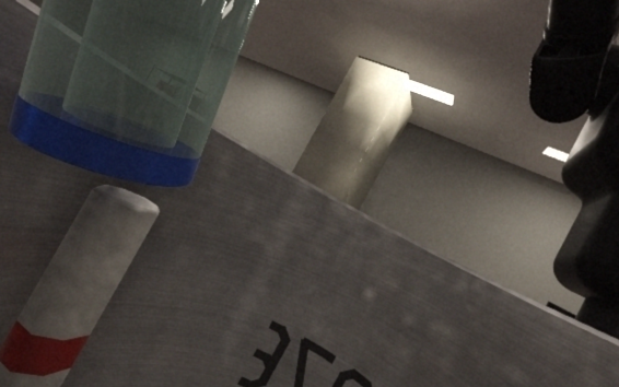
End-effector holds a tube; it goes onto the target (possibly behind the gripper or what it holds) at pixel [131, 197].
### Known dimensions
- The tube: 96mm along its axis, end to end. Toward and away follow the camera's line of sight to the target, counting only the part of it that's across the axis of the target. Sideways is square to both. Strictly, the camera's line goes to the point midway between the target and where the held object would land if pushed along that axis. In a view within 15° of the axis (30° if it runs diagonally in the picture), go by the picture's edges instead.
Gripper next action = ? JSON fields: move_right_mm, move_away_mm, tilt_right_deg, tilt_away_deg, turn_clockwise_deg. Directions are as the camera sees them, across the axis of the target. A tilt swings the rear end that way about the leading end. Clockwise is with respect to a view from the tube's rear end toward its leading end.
{"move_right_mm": 5.7, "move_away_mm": 2.9, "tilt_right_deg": 9, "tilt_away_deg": 7, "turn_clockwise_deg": 0}
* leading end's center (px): x=114, y=156
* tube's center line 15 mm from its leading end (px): x=138, y=82
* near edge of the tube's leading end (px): x=101, y=174
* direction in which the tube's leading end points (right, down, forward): [-0.42, 0.89, 0.16]
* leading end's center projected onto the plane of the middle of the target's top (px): x=96, y=187
